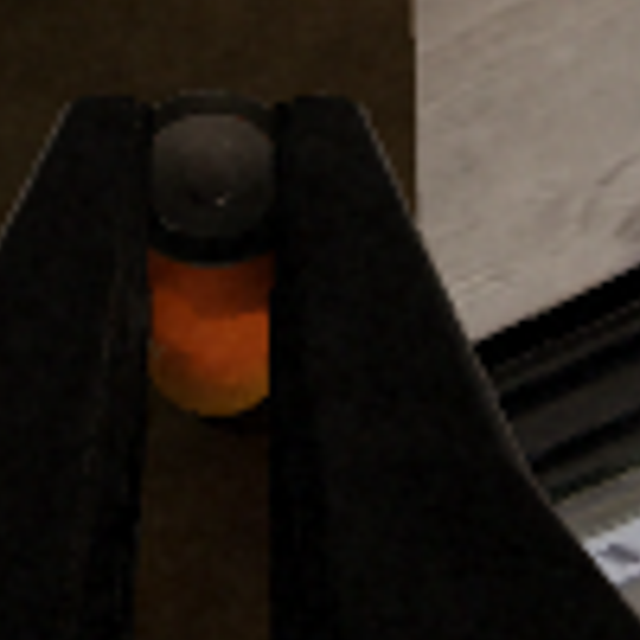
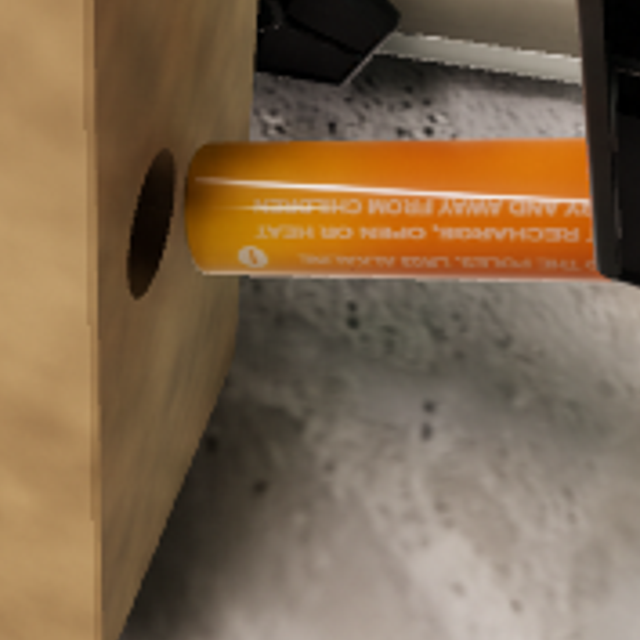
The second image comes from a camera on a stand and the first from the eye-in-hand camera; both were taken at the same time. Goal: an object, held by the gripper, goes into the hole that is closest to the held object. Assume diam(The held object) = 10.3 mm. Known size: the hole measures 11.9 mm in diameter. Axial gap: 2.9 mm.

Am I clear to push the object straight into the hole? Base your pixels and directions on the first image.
No. Tilt the object's rear end 12.9° further from the camera, pivoting on its leading end. Shift the object 2.8 mm to the right. Then guide it straight in.
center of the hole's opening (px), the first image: (252, 367)
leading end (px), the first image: (215, 351)
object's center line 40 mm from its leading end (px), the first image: (212, 192)
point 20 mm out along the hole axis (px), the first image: (261, 242)
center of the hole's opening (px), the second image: (152, 223)
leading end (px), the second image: (199, 208)
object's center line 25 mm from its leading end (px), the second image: (526, 209)
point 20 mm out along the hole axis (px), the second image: (409, 276)
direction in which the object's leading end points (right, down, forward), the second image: [-0.94, 0.00, 0.34]
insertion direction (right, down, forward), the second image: [-0.96, -0.19, 0.22]
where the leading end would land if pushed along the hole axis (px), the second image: (163, 201)
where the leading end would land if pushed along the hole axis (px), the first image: (214, 367)

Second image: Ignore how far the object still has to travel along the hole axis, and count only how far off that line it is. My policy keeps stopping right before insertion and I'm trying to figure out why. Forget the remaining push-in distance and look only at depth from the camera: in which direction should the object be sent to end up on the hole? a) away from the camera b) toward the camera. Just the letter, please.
b
